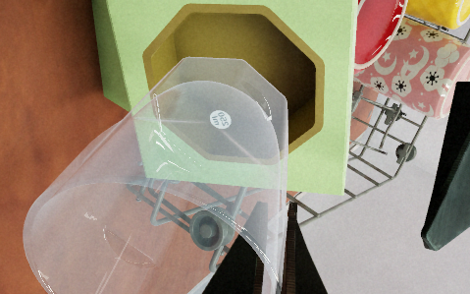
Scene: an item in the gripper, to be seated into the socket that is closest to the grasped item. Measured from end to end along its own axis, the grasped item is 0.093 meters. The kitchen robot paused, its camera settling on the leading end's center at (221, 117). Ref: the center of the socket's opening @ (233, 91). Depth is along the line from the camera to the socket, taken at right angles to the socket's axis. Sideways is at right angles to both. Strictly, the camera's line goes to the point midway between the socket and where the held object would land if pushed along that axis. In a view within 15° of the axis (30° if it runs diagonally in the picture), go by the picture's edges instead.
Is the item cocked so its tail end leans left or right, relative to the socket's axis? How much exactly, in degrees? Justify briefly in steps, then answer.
Leading end at (221, 117)
50 mm back along its center line: (189, 190)
If it were straight, that would be at (188, 190)
The difference has a component of 0.8 px right
At about 2.69 px/mm, that's 0.8 / 2.69 = 0.3 mm
Its tail end leans asin(0.3 / 50) = 0° that way
Final answer: 0 deg
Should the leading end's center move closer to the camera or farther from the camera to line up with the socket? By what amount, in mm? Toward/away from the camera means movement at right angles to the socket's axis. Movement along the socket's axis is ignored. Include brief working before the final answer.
Leading end at (221, 117), socket at (233, 91)
Gap along the axis ≈ 5.0 mm
Pushed straight in, it lands at (224, 111)
Its miss has a component of 21.6 px farther from the camera
Scale that way ≈ 1.85 px/mm
Offset = 21.6 / 1.85 = 11.7 mm
Final answer: closer, 11.7 mm
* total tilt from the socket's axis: 0 deg
